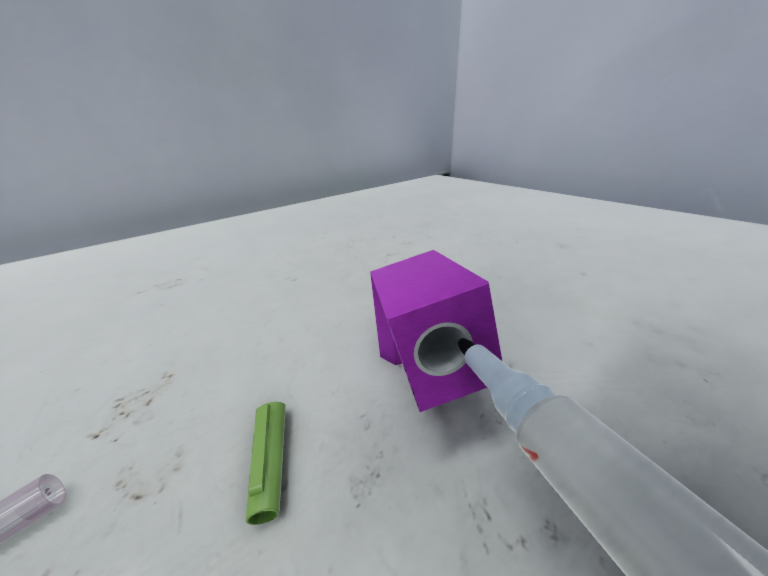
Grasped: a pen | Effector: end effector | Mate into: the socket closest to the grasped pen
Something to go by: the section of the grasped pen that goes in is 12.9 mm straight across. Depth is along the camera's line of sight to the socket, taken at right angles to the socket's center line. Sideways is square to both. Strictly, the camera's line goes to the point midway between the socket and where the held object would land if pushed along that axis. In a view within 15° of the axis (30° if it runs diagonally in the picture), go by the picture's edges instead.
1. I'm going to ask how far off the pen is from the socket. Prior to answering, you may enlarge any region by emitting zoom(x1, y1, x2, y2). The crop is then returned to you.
zoom(350, 260, 590, 500)
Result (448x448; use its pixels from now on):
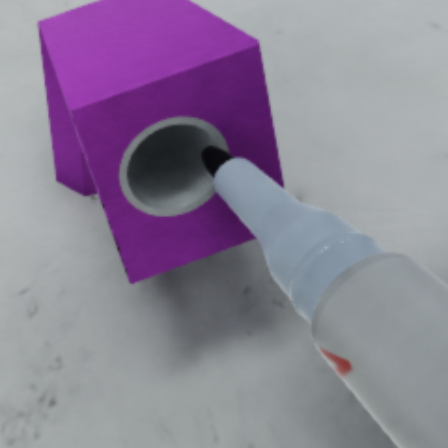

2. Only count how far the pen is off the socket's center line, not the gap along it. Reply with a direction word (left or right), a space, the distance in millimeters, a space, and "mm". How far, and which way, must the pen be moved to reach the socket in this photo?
left 5.7 mm

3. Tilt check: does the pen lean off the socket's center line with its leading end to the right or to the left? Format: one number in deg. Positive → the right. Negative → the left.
-5

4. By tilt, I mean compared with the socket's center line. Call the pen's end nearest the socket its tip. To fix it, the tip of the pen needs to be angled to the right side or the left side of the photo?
It needs to be angled to the right side.
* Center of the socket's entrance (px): (174,168)
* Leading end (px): (206,150)
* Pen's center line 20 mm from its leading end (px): (291,233)
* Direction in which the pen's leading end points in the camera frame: [-0.24, -0.31, 0.92]
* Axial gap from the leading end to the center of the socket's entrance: 1.9 mm
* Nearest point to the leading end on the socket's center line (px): (179,174)
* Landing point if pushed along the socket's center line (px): (201,144)
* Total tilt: 6 degrees
